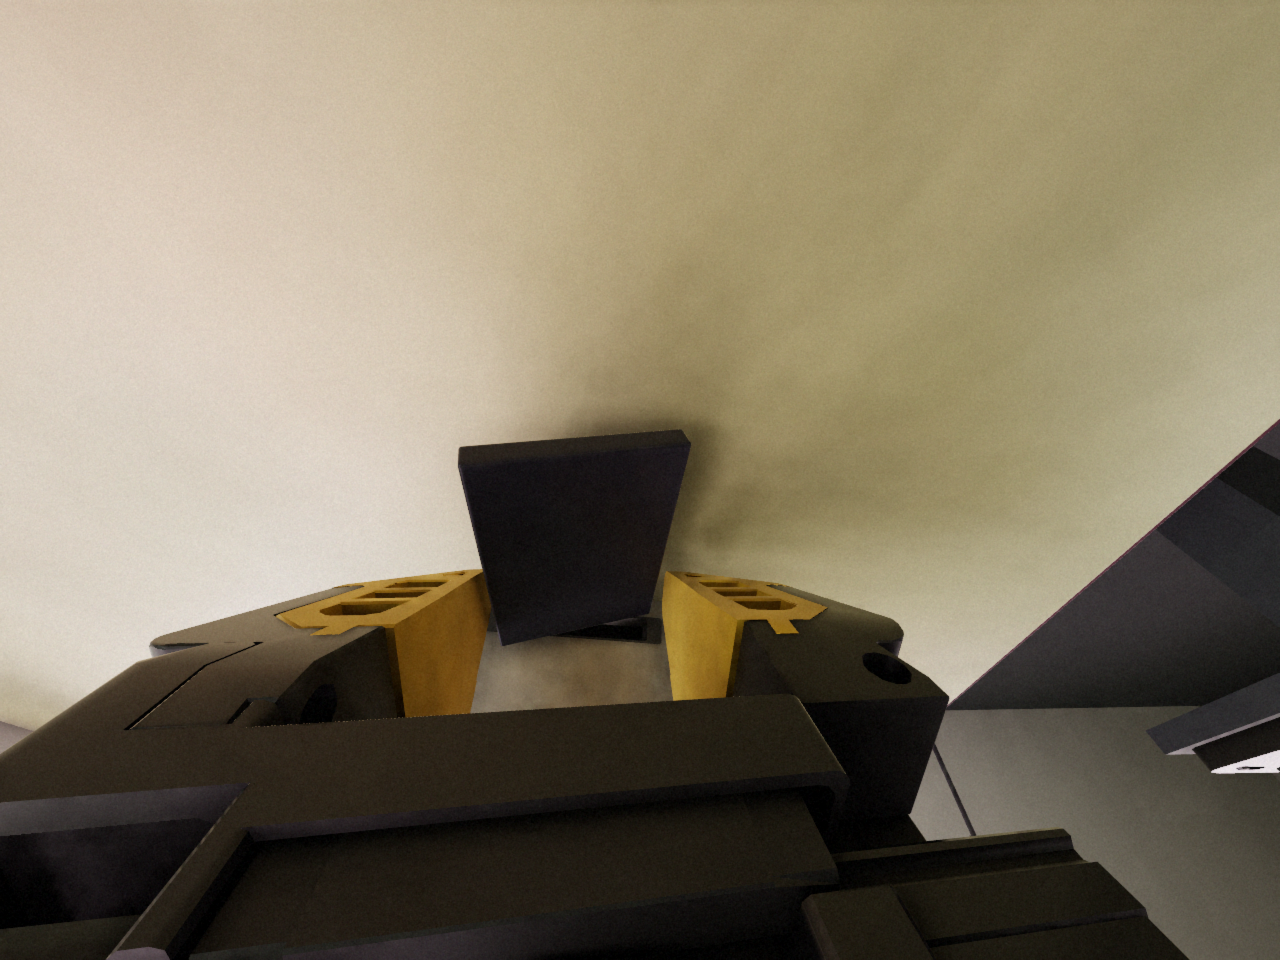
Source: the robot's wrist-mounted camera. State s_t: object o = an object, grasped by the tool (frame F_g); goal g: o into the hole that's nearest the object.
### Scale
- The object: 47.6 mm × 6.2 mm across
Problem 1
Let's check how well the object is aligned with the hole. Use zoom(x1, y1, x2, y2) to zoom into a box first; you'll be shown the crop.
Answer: zoom(450, 430, 740, 720)
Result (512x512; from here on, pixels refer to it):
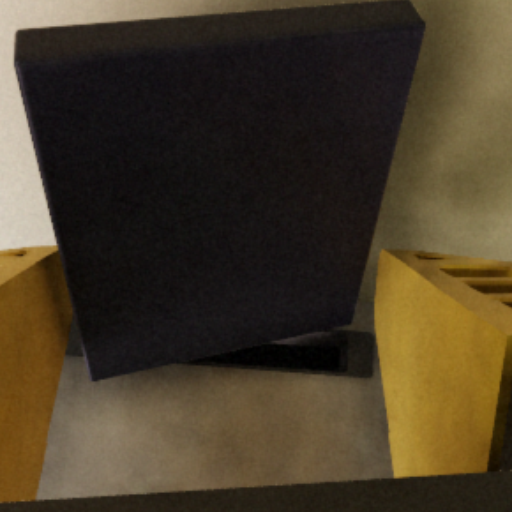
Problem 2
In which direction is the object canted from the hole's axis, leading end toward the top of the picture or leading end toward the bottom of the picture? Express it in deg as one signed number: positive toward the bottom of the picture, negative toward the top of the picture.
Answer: 16
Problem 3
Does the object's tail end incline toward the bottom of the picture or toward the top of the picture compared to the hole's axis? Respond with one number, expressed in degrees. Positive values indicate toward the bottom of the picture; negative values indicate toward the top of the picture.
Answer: -16
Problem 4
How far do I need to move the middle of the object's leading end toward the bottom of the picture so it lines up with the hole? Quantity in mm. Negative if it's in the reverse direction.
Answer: 0
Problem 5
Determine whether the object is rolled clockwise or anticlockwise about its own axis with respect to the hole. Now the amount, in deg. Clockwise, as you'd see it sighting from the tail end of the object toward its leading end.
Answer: anticlockwise, 18°
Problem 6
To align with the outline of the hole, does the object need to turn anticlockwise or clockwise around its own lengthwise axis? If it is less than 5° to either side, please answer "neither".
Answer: clockwise
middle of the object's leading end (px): (225, 337)
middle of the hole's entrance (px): (219, 343)
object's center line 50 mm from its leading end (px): (230, 149)
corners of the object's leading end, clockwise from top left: (87, 351), (343, 297), (353, 325), (89, 384)
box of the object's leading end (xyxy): [87, 297, 353, 384]
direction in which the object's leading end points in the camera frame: [-0.12, 0.75, 0.66]
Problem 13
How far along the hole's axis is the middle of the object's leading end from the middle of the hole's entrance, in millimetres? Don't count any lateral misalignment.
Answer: Hard to tell from nearly end-on: probably 0 to 15 mm. A side view would settle it.
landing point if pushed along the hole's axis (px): (225, 341)
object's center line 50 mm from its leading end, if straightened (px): (226, 239)
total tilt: 16°
